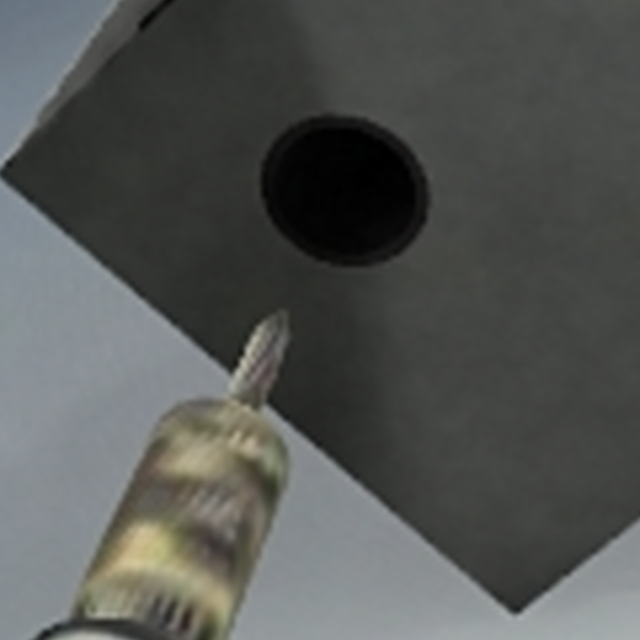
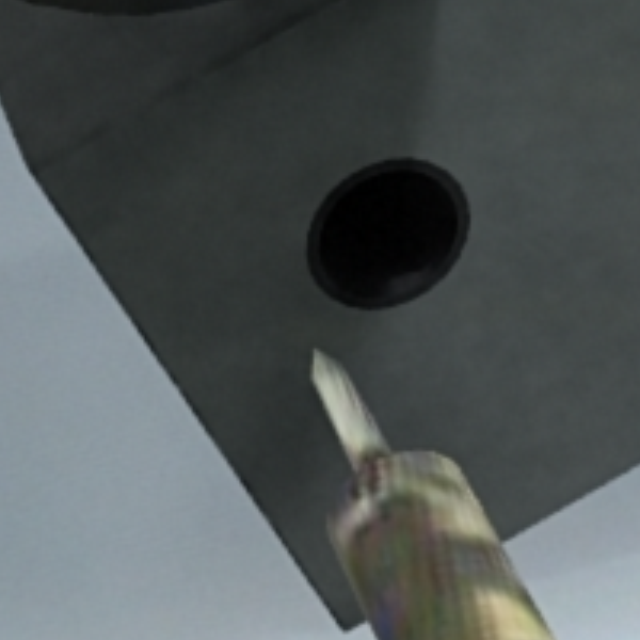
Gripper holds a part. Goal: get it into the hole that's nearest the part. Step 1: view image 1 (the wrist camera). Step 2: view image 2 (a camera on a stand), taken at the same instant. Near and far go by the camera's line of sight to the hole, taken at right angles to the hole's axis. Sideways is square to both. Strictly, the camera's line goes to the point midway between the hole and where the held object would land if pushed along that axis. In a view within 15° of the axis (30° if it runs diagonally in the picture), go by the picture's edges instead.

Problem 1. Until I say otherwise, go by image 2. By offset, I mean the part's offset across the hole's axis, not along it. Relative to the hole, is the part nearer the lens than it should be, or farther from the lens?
Farther
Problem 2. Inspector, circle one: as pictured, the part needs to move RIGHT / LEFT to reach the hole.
Right
